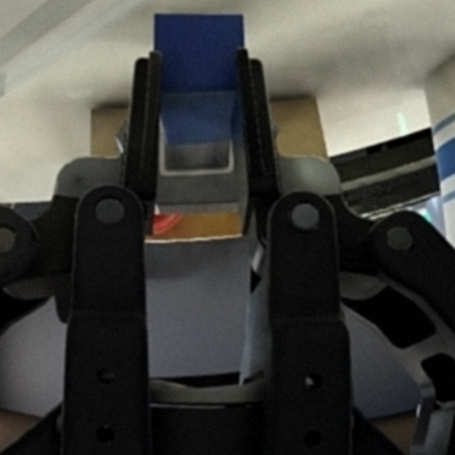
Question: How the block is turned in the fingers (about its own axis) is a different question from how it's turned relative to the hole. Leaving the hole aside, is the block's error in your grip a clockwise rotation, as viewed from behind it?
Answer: No

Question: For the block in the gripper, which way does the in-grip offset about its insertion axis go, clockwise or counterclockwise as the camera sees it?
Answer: counterclockwise

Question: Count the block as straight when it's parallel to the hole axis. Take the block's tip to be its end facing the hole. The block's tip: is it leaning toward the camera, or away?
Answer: toward

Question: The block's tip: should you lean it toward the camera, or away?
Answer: away

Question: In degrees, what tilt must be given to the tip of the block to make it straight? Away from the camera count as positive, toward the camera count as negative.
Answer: +9°

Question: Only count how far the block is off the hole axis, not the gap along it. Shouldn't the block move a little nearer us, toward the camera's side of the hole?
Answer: No
